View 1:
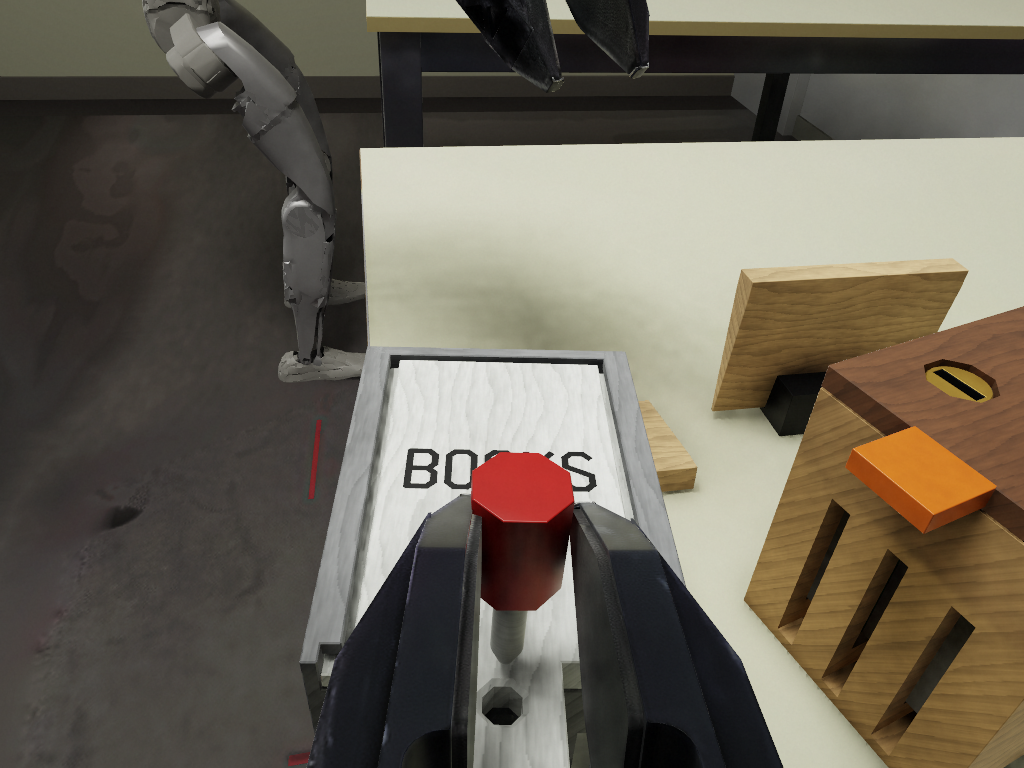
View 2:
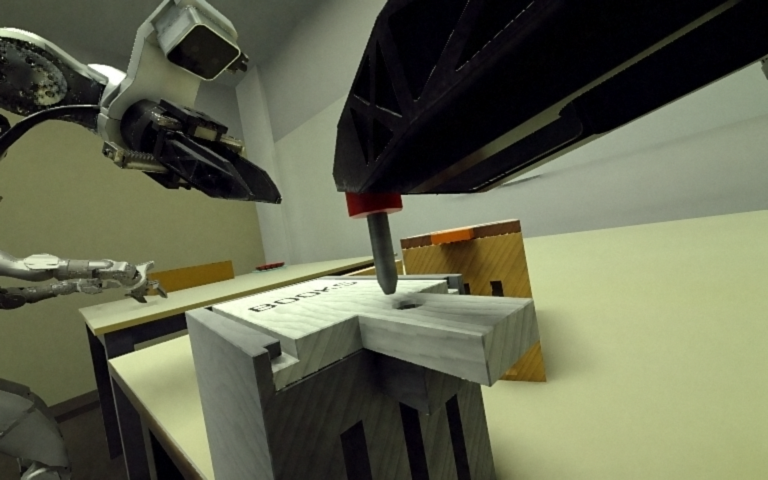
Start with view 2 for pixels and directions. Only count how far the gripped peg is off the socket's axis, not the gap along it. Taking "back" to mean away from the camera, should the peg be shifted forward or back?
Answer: forward
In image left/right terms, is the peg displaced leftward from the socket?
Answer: Yes
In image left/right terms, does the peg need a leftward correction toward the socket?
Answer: No
